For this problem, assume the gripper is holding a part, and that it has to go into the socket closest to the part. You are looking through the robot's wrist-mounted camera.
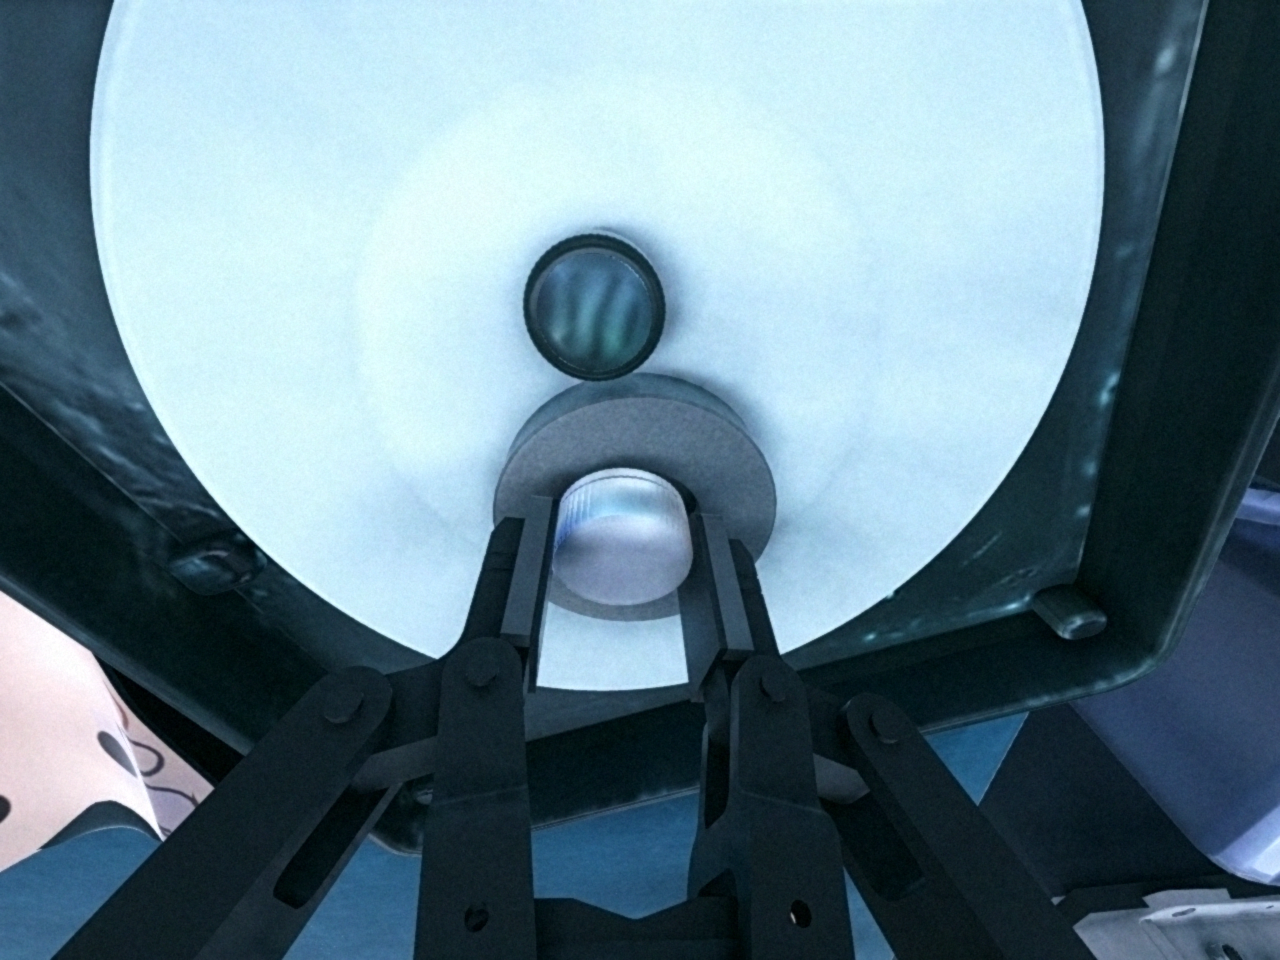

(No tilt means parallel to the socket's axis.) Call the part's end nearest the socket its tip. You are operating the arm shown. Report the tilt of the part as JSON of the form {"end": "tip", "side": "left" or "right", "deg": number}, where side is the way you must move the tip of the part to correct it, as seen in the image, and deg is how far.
{"end": "tip", "side": "left", "deg": 2}

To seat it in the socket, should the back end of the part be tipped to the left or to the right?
right

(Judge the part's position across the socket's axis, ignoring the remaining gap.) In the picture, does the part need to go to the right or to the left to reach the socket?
It needs to go to the right.

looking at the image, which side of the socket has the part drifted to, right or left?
left

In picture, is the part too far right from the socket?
No

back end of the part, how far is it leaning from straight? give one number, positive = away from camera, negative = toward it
+10°

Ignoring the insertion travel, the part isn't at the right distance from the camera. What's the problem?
It's too close to the camera.
